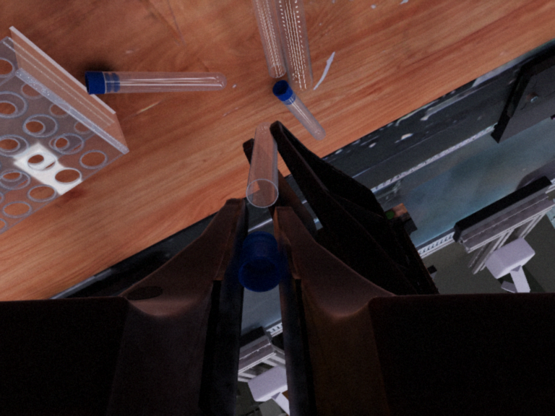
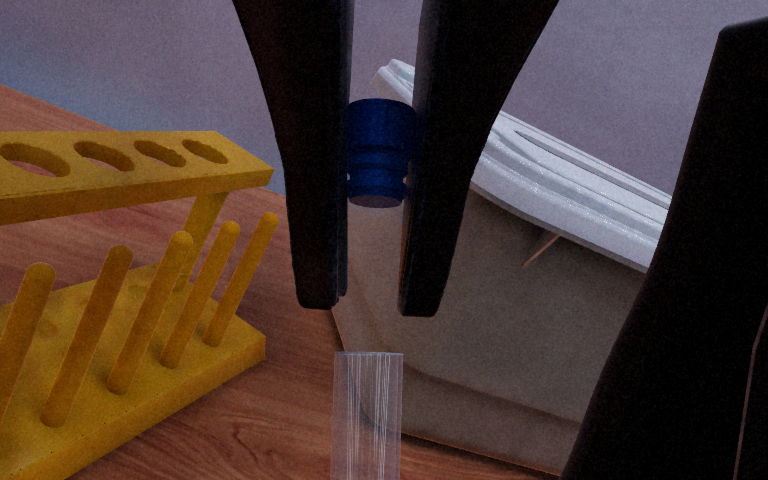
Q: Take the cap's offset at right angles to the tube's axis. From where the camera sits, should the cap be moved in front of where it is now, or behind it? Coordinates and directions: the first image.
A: in front
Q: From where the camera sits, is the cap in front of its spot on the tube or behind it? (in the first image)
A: behind
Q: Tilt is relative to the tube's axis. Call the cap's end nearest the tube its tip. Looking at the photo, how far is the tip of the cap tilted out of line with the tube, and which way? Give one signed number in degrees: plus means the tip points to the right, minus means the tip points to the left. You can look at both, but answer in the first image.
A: -2°
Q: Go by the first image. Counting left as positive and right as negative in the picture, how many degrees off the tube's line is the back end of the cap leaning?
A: -2°
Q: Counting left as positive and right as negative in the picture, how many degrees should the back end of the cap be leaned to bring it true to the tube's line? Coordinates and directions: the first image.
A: 2°
